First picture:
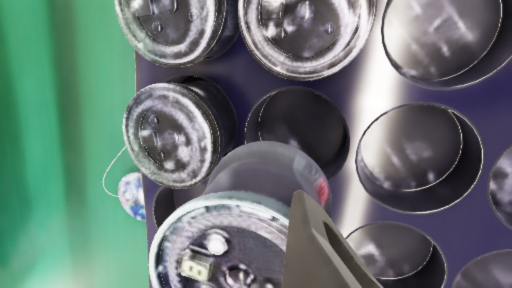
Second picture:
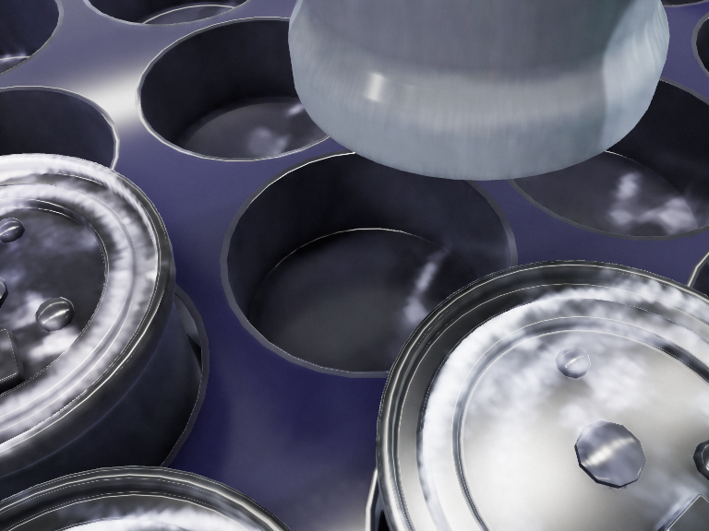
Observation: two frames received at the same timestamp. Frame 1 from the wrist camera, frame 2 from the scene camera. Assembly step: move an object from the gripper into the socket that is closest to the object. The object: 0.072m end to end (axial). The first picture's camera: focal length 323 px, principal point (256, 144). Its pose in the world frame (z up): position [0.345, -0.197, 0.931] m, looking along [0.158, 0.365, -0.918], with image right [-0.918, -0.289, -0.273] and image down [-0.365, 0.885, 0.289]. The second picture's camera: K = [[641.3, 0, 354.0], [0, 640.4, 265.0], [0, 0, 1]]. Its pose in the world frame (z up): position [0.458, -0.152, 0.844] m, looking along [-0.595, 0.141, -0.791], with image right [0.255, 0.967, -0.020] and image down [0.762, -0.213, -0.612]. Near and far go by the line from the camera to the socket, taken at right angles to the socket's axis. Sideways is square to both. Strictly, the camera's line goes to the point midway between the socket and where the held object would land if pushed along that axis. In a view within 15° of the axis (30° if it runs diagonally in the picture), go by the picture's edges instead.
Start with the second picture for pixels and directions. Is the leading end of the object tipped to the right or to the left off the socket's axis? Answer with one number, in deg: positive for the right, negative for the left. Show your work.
Leading end at (467, 67)
10 mm back along its center line: (472, 21)
If it were straight, that would be at (474, 22)
The difference has a component of 2.0 px to the left
At about 5.28 px/mm, that's 2.0 / 5.28 = 0.4 mm
Its tail end leans asin(0.4 / 10) = 2° that way, so its leading end points to the right
Answer: +2
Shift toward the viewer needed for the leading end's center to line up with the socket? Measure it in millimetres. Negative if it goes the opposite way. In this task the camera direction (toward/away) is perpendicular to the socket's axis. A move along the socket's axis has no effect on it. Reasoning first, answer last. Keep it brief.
The second picture: leading end at (467, 67), socket at (368, 247)
The first picture: leading end at (269, 198), socket at (294, 141)
Let g be the gap along the axis, d the offset away from the second picture's camera, and s the offset to the right in the second picture
s ≈ 19.6 mm
In the second picture it looks 36.4 mm out along the axis: 0.63 g + 0.77 d - 0.07 s = 36.4
In the first picture it looks 3.8 mm across the axis (right is positive): 0.98 d - 0.2 s = 3.8
Solving: g = 50.3 mm, d = 7.9 mm
Answer: +7.9
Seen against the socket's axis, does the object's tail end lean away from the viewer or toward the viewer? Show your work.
If it were straight, the object would be seen about 55° from end-on
It's seen about 58° from end-on
Its tail end leans 58 - 55 = 3° away from the viewer, so its leading end points toward the viewer
Answer: away
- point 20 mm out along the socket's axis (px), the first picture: (289, 149)
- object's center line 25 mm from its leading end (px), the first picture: (261, 220)
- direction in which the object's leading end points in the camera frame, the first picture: [0.21, -0.30, 0.93]
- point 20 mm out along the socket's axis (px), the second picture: (368, 193)
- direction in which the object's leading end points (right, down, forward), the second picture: [0.05, 0.66, 0.75]
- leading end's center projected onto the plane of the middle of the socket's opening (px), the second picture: (445, 229)
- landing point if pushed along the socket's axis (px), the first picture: (285, 167)
